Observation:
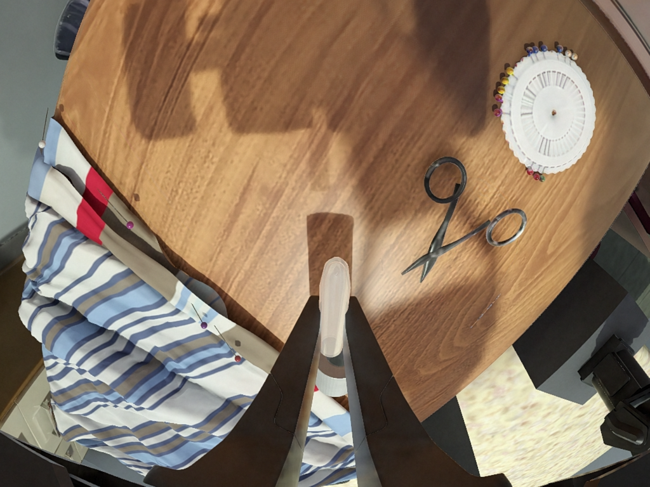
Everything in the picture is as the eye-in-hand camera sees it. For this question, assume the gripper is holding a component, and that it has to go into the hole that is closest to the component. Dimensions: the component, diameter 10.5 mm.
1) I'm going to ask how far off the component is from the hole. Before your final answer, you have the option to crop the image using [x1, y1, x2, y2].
[280, 300, 380, 400]
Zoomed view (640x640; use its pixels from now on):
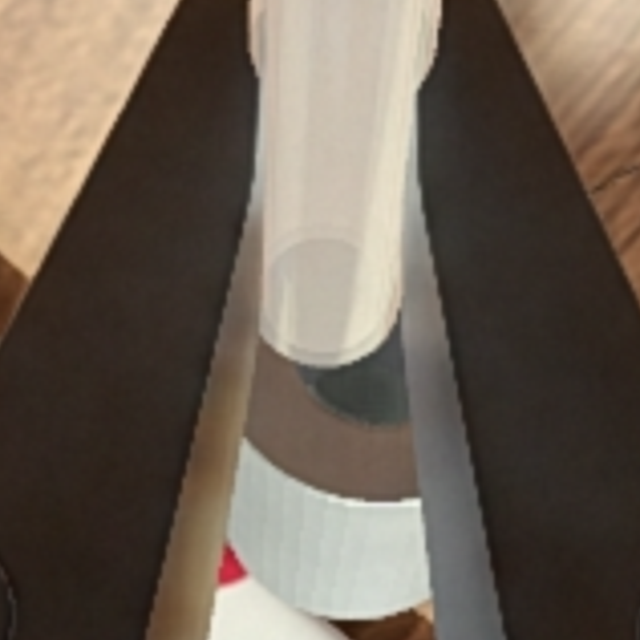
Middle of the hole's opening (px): (381, 340)
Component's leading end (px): (323, 294)
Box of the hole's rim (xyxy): [290, 257, 471, 425]
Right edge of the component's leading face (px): (399, 304)
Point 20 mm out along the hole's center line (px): (398, 247)
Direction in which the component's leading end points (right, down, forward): [-0.01, 0.60, 0.80]
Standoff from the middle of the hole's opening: 12.6 mm
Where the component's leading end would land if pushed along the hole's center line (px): (318, 349)
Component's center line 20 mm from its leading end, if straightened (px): (334, 186)
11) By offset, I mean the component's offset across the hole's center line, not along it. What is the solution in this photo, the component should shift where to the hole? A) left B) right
B
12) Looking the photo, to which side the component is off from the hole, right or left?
Left
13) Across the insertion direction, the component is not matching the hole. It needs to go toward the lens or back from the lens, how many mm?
Back from the lens, 1.4 mm.
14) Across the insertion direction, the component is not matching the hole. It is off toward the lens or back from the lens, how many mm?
Toward the lens, 1.4 mm.
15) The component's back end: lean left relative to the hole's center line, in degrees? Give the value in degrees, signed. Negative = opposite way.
0
